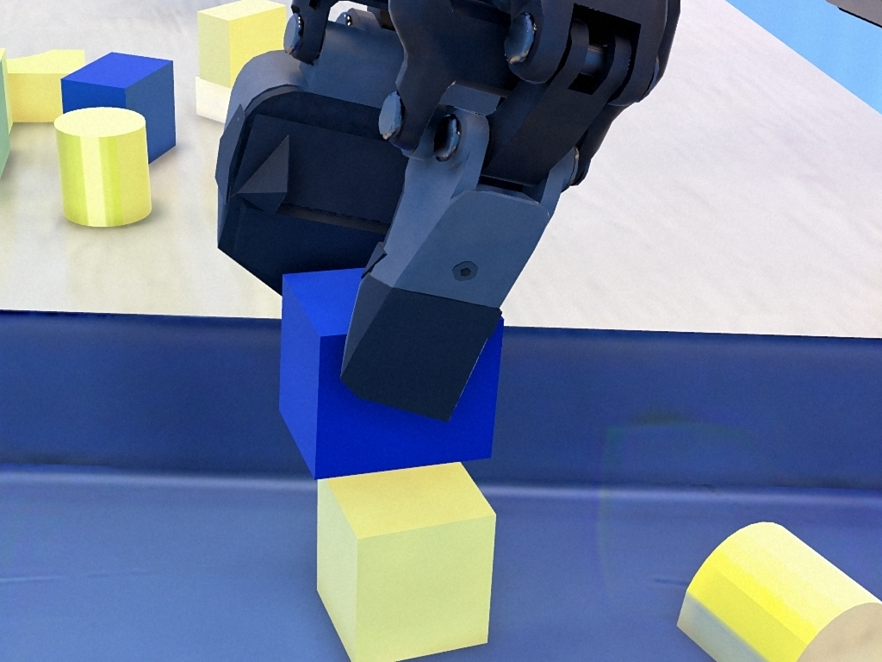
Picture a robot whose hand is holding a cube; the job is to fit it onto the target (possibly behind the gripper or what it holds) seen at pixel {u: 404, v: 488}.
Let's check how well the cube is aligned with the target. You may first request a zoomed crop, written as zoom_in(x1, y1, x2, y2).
zoom_in(220, 292, 590, 662)
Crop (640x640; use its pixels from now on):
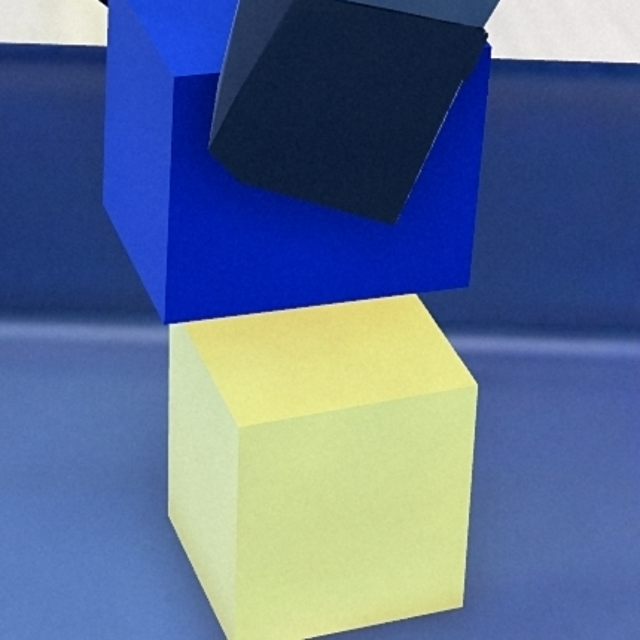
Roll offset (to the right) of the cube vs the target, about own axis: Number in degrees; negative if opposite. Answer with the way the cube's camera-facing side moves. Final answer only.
-1
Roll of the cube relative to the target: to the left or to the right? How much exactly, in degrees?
left, 1°
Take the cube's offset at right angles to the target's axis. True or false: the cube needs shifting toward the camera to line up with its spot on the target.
True
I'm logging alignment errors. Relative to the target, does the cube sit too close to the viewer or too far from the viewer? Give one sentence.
It sits too far from the viewer.
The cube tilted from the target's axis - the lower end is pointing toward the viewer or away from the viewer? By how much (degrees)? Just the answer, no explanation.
0°
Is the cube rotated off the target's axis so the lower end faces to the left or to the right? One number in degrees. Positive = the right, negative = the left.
-2
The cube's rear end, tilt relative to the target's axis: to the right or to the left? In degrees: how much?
right, 2°
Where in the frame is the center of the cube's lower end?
(282, 244)
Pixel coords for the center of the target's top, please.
(319, 339)
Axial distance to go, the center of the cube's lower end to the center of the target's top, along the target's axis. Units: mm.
10 mm
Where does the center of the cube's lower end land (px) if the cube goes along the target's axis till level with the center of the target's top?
(280, 321)
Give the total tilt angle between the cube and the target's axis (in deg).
2°
